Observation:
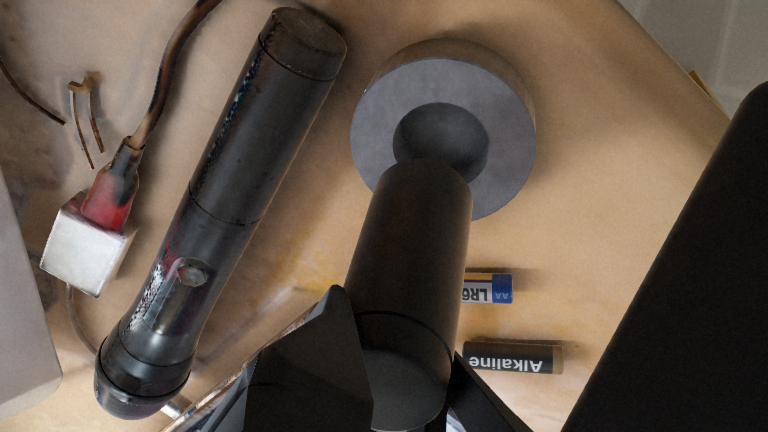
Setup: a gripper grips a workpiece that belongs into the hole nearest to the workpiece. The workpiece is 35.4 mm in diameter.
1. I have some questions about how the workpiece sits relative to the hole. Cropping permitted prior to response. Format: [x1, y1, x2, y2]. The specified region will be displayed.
[200, 0, 630, 430]
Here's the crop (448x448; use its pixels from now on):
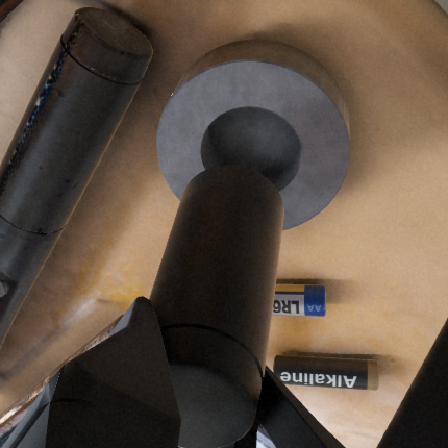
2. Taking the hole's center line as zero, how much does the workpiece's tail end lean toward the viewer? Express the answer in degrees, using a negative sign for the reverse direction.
-1
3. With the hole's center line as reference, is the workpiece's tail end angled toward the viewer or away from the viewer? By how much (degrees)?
Away, 1°
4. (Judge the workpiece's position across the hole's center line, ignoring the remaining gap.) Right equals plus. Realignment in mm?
1.6 mm
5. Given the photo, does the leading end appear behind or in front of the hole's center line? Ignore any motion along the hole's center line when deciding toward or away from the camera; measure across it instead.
Behind
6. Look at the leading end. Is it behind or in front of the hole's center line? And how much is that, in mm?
Behind, 6.1 mm
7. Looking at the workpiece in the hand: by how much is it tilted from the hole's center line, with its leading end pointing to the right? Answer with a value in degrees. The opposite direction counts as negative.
-1
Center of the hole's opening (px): (250, 154)
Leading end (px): (232, 209)
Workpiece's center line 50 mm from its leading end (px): (210, 305)
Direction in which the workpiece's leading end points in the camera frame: [0.17, -0.56, 0.81]
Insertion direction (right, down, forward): [0.18, -0.54, 0.82]
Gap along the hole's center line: 30.7 mm
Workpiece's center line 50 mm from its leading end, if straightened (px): (208, 303)
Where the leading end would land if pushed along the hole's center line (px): (242, 167)
